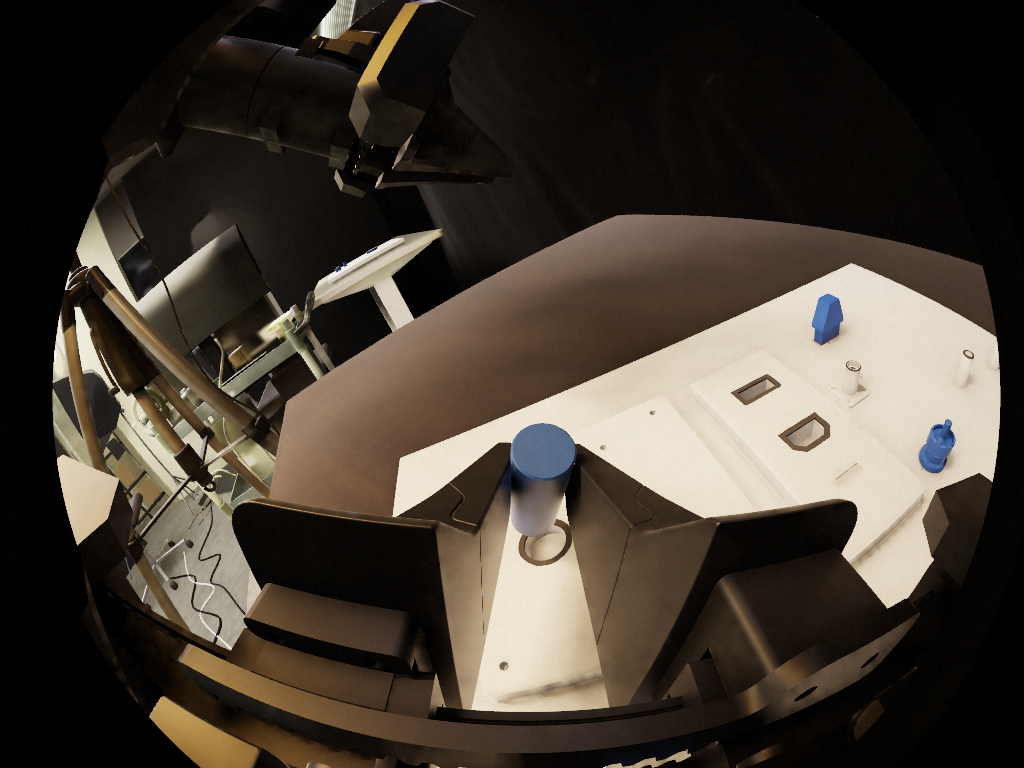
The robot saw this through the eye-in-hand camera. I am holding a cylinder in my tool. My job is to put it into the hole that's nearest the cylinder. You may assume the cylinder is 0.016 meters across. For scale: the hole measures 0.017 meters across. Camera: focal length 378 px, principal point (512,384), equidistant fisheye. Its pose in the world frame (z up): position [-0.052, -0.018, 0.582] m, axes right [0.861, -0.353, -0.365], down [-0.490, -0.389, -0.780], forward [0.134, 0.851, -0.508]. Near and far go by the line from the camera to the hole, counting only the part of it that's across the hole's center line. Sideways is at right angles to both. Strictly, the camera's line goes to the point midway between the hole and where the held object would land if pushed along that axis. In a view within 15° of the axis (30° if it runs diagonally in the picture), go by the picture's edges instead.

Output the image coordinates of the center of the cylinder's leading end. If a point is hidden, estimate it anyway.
(533,516)
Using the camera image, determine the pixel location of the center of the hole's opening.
(544,541)
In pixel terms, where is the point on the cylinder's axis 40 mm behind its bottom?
(541,466)
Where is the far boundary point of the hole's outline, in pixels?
(535,527)
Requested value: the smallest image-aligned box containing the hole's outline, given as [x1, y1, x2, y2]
[524, 523, 566, 560]
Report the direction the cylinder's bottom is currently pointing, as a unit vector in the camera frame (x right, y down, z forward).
[-0.01, 0.63, 0.78]
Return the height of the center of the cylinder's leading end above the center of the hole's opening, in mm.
18.3 mm
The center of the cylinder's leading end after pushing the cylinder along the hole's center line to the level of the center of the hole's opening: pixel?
(548,541)
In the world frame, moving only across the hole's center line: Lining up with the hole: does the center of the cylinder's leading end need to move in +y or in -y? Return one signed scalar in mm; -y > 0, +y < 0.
-0.9
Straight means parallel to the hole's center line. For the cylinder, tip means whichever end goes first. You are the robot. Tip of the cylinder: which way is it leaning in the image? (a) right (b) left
b
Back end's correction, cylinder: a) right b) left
b
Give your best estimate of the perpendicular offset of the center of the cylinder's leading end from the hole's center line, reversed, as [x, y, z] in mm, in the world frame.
[-1.3, 0.9, 0.0]
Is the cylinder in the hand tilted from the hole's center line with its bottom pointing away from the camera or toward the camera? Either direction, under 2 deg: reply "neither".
Away
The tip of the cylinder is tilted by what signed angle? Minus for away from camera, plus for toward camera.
-25°
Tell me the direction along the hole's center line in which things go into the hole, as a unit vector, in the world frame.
[0.00, 0.00, -1.00]
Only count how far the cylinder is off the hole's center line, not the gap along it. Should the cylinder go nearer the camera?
No
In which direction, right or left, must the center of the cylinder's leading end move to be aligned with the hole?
Left
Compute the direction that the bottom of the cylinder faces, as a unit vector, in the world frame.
[-0.21, 0.42, -0.88]
